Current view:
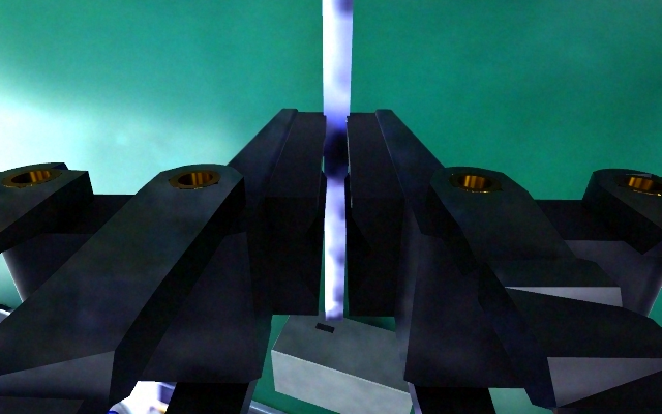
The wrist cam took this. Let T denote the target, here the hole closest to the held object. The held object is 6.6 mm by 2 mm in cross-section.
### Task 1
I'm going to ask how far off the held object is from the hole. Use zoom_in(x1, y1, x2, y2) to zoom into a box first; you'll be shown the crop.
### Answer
zoom_in(280, 260, 390, 370)
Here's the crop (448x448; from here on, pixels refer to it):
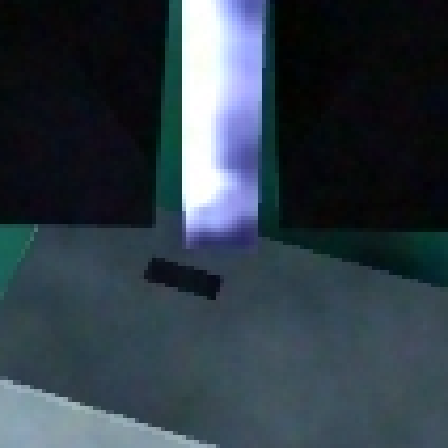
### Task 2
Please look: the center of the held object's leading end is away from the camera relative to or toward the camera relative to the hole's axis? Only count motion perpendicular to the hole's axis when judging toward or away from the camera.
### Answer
toward
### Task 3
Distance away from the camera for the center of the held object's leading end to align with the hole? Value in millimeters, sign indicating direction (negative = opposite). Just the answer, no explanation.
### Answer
4
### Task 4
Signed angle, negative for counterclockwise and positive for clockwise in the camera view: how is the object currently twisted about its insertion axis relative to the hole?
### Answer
-16°
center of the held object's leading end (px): [221, 240]
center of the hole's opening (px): [182, 278]
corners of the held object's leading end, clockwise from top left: [185, 230], [257, 232], [256, 250], [184, 248]
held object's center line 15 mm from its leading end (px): [222, 130]
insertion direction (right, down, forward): [-0.03, 0.80, 0.60]
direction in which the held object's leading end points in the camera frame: [0.00, 0.80, 0.59]
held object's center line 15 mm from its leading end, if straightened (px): [226, 130]
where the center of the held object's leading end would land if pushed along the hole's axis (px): [217, 312]
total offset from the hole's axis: 5 mm
